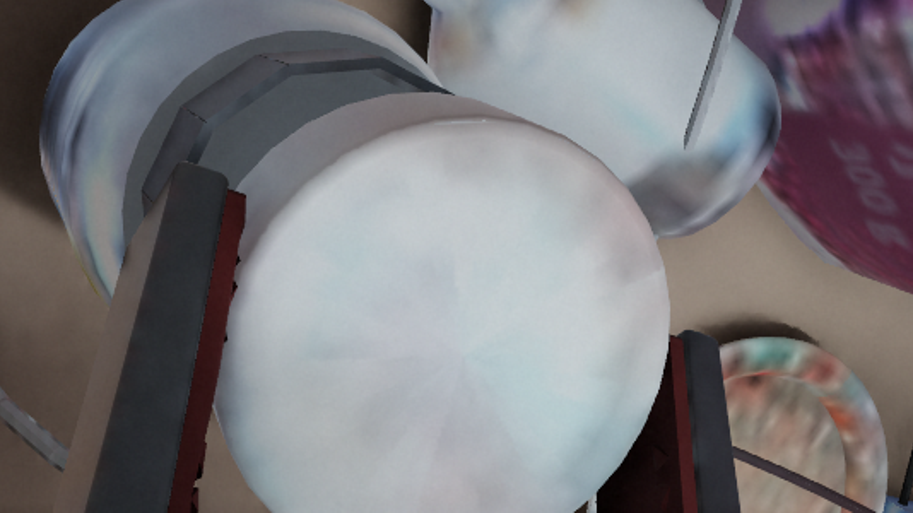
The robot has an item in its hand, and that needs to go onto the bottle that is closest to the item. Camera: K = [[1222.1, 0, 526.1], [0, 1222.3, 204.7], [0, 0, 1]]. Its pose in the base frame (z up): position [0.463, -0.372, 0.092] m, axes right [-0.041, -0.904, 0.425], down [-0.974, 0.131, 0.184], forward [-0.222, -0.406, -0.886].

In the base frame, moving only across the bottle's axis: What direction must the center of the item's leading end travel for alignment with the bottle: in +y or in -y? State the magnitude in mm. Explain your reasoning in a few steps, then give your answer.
Move right ≈ -5.0 mm, along [-0.05, -1.00, 0.00]
Move down in the image ≈ -6.5 mm, along [-1.00, 0.05, 0.00]
y: -5.0 × -1.0 + -6.5 × 0.05 = 4.7 mm
So: 4.7 mm +y
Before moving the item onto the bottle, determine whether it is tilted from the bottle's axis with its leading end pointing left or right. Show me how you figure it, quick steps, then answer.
Leading end at (409, 300)
10 mm back along its center line: (434, 326)
If it were straight, that would be at (439, 322)
The difference has a component of 4.7 px left
At about 8.28 px/mm, that's 4.7 / 8.28 = 0.6 mm
Its rear end leans asin(0.6 / 10) = 3° that way, so its leading end points right
So: right
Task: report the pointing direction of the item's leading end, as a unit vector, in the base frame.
[0.03, -0.06, -1.00]
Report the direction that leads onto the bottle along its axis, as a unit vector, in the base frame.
[0.00, 0.00, -1.00]
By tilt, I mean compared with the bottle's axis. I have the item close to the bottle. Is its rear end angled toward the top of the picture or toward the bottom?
Bottom
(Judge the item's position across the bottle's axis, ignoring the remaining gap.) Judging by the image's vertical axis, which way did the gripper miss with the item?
Down
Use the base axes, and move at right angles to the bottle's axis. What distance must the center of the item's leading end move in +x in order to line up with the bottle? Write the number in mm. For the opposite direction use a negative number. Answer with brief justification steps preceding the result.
Move right ≈ -5.0 mm, along [-0.05, -1.00, 0.00]
Move down in the image ≈ -6.5 mm, along [-1.00, 0.05, 0.00]
x: -5.0 × -0.05 + -6.5 × -1.0 = 6.8 mm
So: 6.8
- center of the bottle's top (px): (347, 237)
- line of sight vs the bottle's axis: 21 degrees
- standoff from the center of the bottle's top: 8.8 mm
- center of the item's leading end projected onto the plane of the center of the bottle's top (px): (386, 283)
